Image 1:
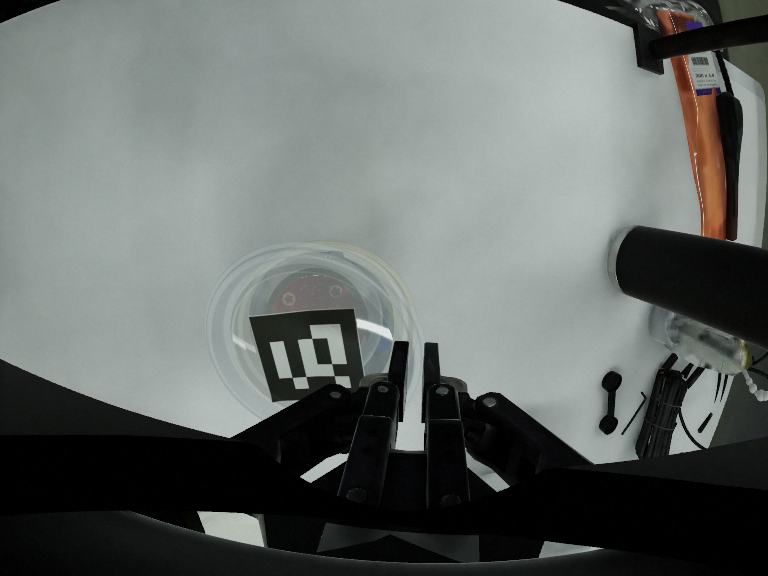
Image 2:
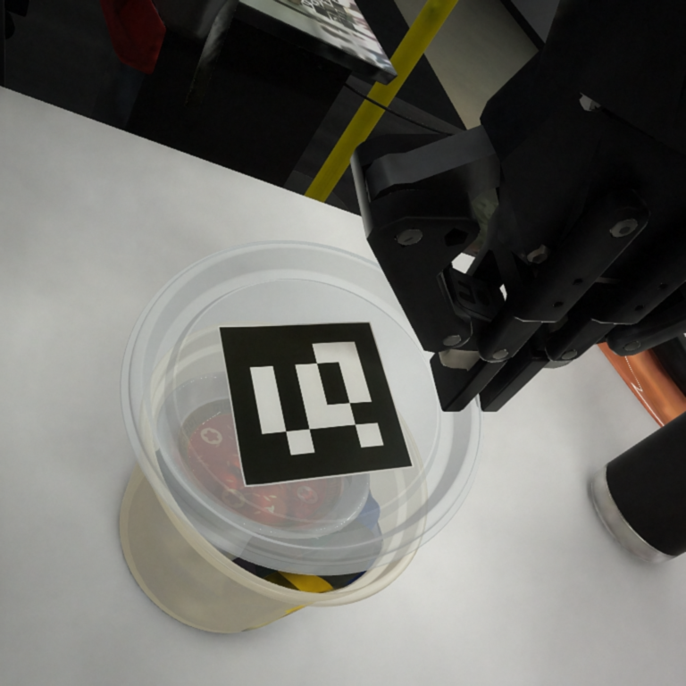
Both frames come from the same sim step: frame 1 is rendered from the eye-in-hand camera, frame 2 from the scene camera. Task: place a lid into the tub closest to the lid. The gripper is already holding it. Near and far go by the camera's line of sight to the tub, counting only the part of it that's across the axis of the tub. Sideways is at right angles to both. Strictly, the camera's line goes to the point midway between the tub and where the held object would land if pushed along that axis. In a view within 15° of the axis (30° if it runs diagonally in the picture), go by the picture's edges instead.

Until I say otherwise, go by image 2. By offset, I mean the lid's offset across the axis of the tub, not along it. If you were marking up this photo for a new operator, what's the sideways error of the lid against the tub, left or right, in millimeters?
Left, 8.7 mm
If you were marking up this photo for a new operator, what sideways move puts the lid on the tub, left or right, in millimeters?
Right, 8.7 mm
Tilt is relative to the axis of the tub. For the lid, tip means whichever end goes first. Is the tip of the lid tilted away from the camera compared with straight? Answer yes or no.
yes
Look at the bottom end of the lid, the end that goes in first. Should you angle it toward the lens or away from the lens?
toward
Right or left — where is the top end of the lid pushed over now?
It is pushed over to the left.
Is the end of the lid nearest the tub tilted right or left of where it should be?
right
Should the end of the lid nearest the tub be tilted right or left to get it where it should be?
left
